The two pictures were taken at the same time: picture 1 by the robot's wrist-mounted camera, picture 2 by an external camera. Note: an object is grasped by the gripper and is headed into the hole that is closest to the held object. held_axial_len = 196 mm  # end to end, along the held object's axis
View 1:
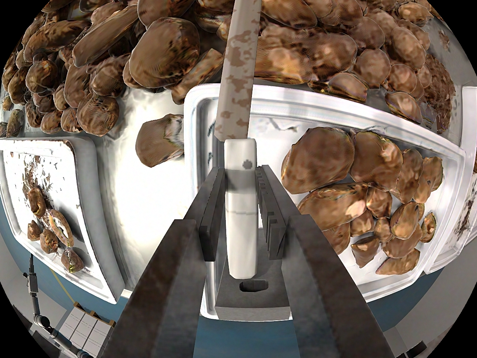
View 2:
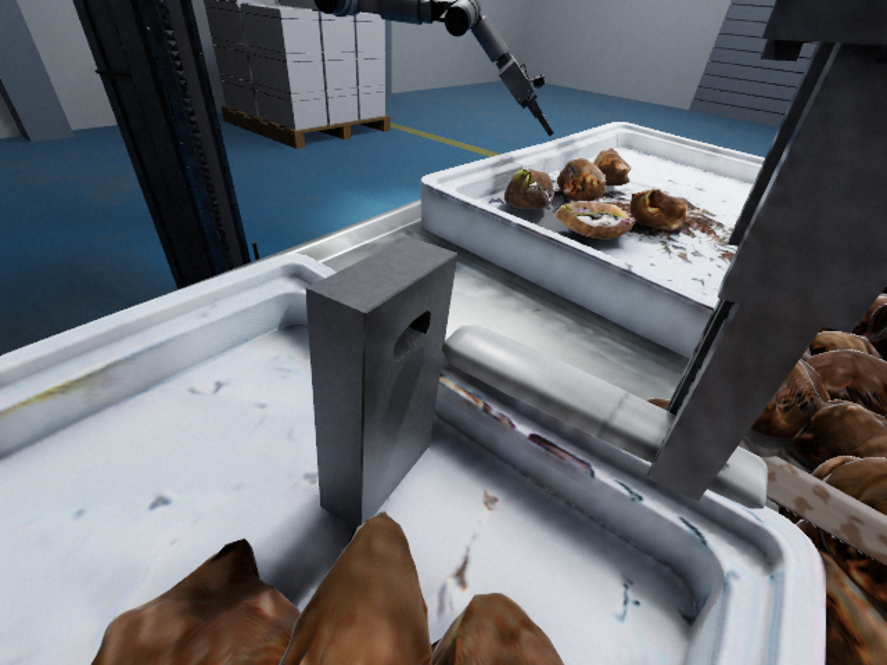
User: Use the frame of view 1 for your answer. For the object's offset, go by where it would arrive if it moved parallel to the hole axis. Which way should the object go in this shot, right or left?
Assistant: It should go right.
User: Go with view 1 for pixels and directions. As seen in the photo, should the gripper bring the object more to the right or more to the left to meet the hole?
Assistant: It should bring it more to the right.
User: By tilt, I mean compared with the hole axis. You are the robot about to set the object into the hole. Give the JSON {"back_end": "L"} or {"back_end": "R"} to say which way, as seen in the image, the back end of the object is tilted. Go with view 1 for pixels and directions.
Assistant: {"back_end": "R"}
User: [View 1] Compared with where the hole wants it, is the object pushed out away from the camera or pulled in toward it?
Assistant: Pushed out
